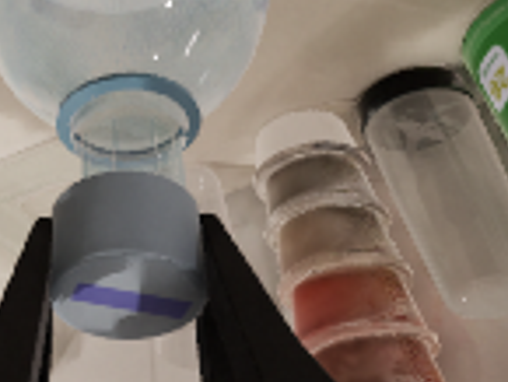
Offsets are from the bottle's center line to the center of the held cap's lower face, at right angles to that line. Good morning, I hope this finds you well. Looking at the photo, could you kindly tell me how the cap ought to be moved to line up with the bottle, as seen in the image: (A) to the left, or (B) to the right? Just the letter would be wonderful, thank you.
B
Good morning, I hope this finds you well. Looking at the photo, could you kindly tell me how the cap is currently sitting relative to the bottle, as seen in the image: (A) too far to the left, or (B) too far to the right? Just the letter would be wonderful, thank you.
A
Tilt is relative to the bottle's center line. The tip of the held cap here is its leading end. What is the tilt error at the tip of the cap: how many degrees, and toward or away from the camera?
7.7° away from the camera
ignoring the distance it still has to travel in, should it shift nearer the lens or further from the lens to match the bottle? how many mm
further from the lens, 5.6 mm
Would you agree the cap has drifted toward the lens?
Yes
